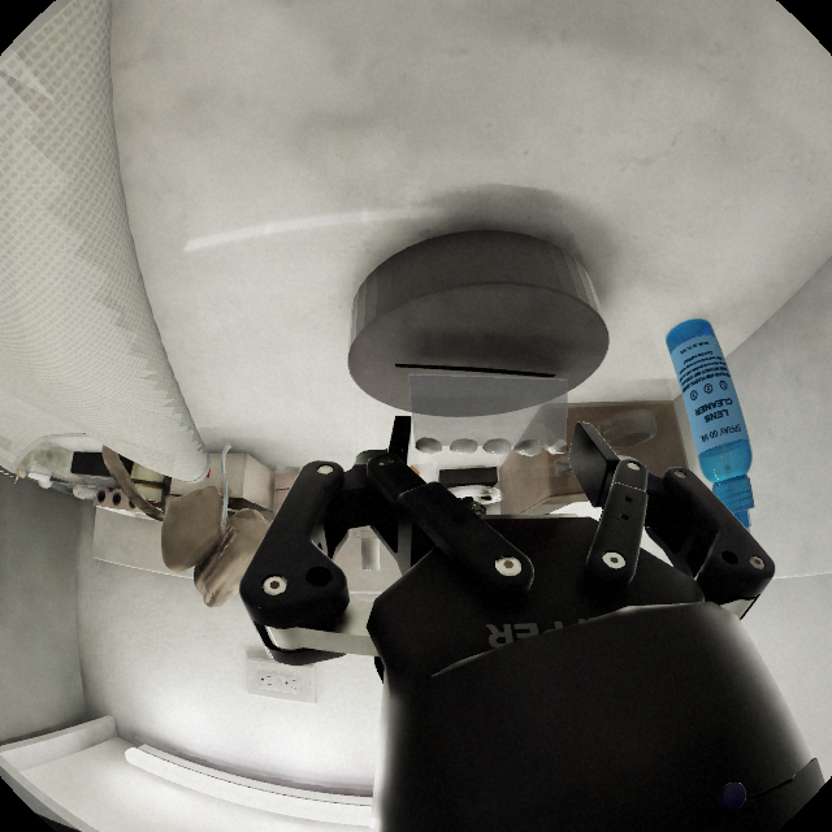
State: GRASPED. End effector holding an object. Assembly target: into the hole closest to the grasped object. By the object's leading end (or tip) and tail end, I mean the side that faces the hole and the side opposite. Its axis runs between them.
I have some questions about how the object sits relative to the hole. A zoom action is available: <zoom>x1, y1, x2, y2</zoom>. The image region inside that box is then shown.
<zoom>300, 190, 630, 520</zoom>
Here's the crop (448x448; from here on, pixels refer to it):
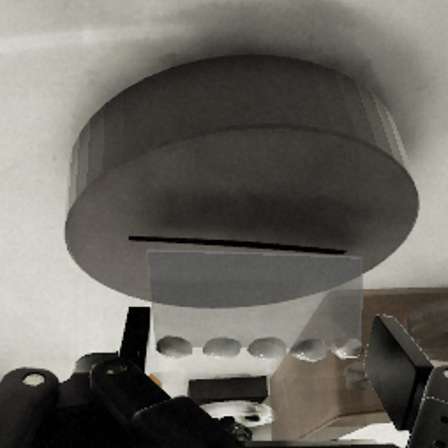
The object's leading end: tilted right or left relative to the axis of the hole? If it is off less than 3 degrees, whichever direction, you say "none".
none
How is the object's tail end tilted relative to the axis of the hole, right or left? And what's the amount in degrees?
Left, 2 degrees
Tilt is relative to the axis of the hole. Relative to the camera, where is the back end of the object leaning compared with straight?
Away from the camera
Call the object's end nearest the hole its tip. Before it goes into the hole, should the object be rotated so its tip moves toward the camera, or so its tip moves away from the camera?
It should be rotated so its tip moves away from the camera.
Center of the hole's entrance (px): (244, 244)
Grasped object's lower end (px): (262, 252)
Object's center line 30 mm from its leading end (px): (269, 343)
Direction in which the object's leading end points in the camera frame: [-0.02, -0.97, 0.23]
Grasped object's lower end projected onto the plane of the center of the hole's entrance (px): (260, 242)
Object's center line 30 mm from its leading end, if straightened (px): (272, 340)
